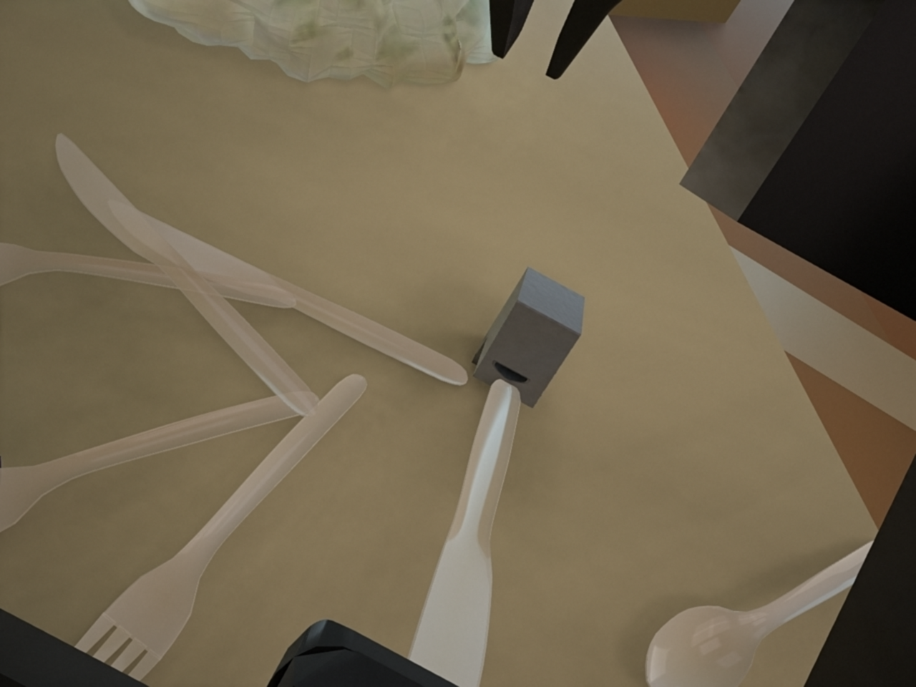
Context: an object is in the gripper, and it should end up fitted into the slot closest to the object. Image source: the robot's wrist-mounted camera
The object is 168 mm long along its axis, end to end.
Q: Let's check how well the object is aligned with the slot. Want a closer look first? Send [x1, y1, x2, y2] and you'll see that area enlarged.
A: [450, 340, 560, 450]
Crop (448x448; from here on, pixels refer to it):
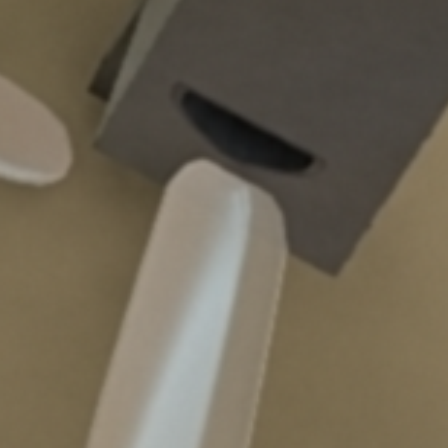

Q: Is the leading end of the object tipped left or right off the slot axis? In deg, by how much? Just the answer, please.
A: 1° left

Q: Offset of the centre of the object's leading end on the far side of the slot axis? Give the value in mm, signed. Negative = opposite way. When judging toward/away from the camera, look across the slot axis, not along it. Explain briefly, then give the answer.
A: Leading end at (233, 177), slot at (241, 139)
Gap along the axis ≈ 0.6 mm
Pushed straight in, it lands at (234, 173)
Its miss has a component of 34.7 px to the far side
Scale that way ≈ 9.87 px/mm
Offset = 34.7 / 9.87 = 3.5 mm
So: 3.5

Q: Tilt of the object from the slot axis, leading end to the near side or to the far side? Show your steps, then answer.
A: Leading end at (233, 177)
30 mm back along its center line: (193, 341)
If it were straight, that would be at (185, 352)
The difference has a component of 12.8 px to the near side
At about 10.62 px/mm, that's 12.8 / 10.62 = 1.2 mm
Its back end leans asin(1.2 / 30) = 2° that way, so its leading end points to the far side
So: Far side

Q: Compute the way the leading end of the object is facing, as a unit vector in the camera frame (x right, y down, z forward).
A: [0.17, -0.39, 0.91]

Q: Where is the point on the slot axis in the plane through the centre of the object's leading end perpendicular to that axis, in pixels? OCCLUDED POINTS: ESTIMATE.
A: (240, 143)

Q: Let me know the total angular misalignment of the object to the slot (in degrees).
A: 2
